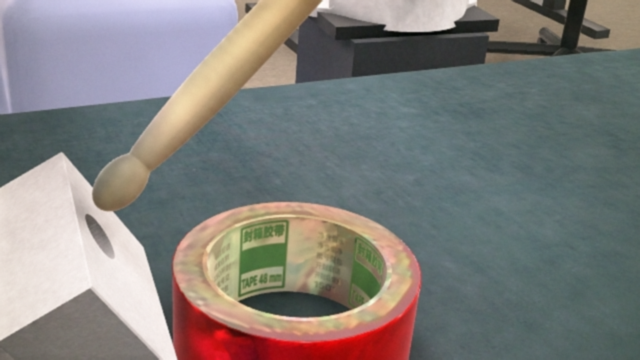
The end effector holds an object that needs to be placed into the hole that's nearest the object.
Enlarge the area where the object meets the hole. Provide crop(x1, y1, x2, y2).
crop(0, 70, 260, 330)
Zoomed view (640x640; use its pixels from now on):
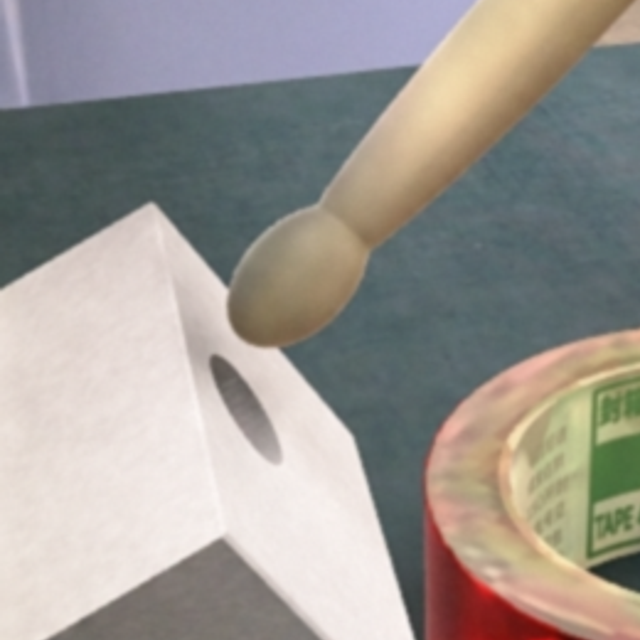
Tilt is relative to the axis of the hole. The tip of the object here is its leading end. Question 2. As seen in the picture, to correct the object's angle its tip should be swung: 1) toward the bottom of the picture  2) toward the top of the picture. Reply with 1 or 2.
2
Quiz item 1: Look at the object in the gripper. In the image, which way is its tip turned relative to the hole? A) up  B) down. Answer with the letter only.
B
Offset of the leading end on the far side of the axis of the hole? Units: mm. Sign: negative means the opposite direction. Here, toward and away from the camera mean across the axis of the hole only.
-4.5
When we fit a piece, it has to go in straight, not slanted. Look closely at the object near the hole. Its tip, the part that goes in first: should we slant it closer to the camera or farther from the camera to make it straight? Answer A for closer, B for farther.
B
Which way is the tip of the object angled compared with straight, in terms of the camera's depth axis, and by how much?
Toward the camera, 10.3°
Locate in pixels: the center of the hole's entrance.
[246, 409]
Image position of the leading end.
[239, 338]
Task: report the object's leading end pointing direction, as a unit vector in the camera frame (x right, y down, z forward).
[-0.66, 0.74, -0.16]
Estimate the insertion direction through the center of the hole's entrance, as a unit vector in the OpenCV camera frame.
[-0.86, 0.51, -0.02]
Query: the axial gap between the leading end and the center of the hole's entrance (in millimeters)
5.4 mm
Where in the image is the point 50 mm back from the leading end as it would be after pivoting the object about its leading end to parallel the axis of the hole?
[554, 154]
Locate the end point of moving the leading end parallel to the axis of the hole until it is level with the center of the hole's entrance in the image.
[205, 358]
